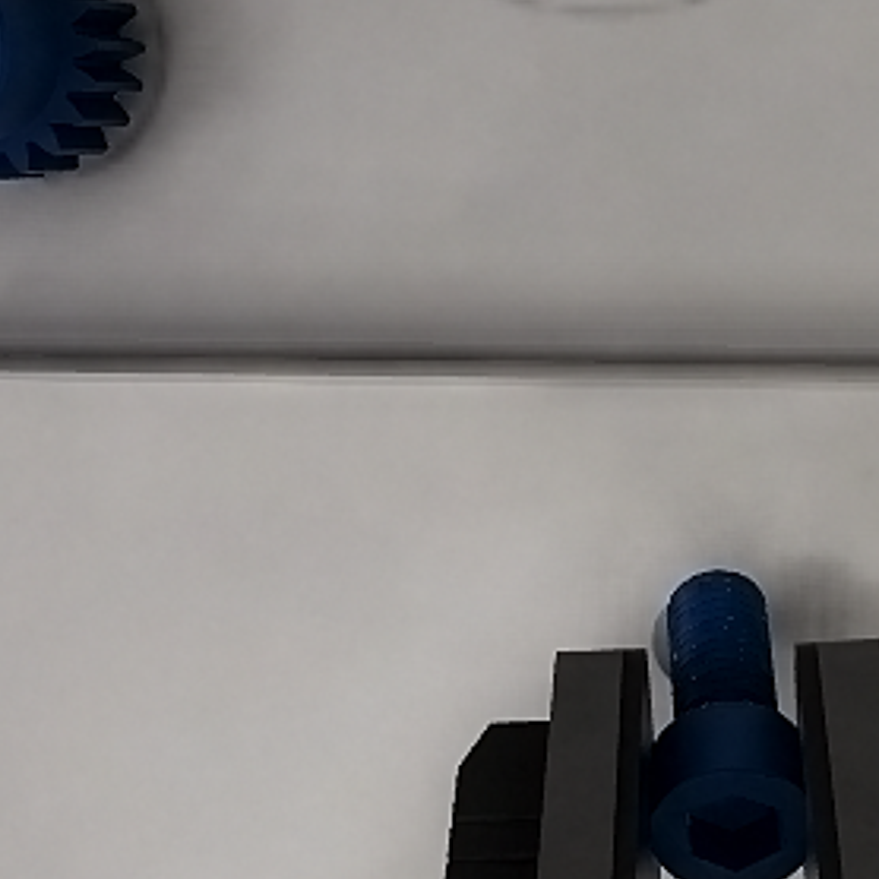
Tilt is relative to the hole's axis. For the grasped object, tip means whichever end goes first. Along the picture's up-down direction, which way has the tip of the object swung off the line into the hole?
Upward
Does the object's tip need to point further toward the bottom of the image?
Yes
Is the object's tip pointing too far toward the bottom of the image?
No
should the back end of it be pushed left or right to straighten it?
left
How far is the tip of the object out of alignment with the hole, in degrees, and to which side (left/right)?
12.0 degrees, left
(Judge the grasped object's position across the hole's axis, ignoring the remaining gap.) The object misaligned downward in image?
No
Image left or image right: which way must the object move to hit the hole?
Image left
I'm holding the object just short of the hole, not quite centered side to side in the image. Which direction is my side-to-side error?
Rightward.
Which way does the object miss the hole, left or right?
right
